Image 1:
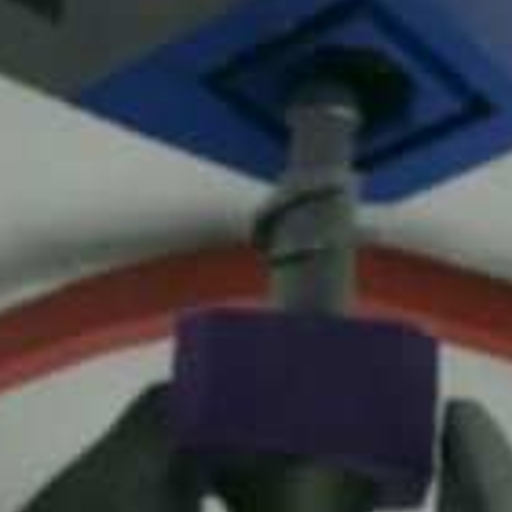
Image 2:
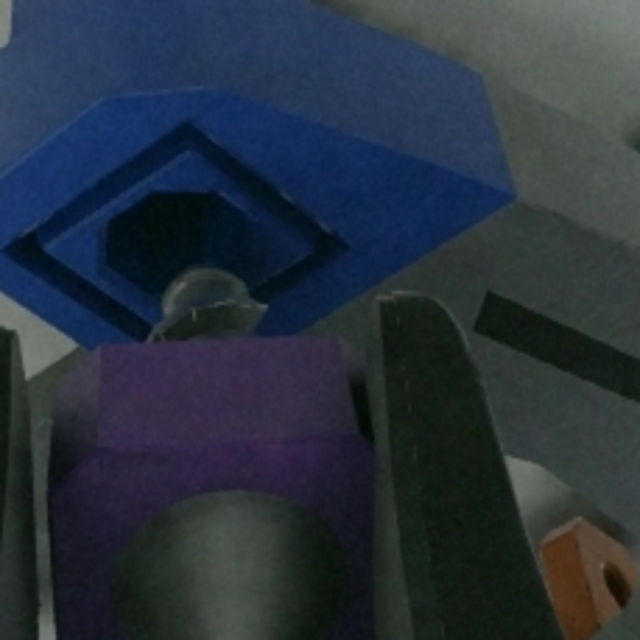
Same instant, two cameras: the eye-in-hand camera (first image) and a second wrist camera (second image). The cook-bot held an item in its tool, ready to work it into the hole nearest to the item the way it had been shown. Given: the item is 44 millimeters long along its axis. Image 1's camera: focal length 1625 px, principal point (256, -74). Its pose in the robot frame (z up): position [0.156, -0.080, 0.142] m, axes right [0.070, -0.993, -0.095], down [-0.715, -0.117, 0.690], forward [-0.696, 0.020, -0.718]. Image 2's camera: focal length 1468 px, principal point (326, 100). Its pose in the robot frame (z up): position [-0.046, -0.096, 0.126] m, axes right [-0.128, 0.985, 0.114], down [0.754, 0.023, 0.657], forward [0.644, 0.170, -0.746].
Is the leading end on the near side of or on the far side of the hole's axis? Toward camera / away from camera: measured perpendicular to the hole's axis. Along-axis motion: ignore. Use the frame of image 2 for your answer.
Far side
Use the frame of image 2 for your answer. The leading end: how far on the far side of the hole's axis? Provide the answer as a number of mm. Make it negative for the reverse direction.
3
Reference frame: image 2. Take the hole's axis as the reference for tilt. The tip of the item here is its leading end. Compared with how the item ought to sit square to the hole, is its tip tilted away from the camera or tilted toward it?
Away from the camera
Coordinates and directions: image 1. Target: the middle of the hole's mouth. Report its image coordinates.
(345, 95)
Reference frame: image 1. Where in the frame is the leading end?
(325, 92)
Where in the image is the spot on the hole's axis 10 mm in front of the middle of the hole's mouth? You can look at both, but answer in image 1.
(339, 182)
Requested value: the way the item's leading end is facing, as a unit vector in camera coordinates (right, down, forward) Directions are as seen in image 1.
[0.08, -0.87, 0.48]
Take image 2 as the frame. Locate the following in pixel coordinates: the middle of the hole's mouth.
(181, 251)
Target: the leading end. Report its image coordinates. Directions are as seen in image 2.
(205, 288)
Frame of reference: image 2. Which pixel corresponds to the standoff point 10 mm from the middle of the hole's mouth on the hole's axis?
(186, 348)
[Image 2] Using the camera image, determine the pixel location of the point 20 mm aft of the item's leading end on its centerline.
(217, 440)
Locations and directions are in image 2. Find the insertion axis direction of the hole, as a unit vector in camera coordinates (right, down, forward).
[-0.11, -0.66, 0.75]
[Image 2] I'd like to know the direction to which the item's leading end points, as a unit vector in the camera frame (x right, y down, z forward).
[-0.12, -0.41, 0.91]
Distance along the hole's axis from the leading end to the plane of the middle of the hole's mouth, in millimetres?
2 mm
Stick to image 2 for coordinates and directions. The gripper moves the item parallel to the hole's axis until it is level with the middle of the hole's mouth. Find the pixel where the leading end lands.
(203, 271)
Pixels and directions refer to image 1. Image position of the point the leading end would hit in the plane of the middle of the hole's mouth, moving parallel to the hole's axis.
(326, 76)
